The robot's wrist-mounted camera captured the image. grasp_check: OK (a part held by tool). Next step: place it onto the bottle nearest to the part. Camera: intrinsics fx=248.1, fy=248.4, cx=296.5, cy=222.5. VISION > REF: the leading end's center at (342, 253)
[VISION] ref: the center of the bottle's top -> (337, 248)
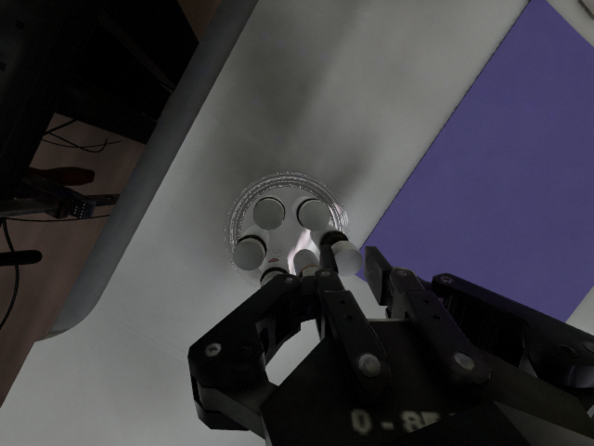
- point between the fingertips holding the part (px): (345, 258)
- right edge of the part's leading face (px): (356, 253)
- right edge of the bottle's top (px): (349, 248)
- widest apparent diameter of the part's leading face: 29 px
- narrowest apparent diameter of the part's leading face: 25 px
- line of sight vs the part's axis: 31°
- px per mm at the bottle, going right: 1.3
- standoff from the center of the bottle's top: 9.2 mm
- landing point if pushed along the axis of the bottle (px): (339, 250)
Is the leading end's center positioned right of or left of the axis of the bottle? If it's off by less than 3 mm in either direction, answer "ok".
ok
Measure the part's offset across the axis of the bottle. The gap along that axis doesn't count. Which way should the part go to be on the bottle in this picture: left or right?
left
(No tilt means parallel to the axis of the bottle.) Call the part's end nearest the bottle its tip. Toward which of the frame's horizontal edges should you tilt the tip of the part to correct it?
Toward the bottom edge
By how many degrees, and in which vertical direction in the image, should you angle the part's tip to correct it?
13° down
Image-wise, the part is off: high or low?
Low
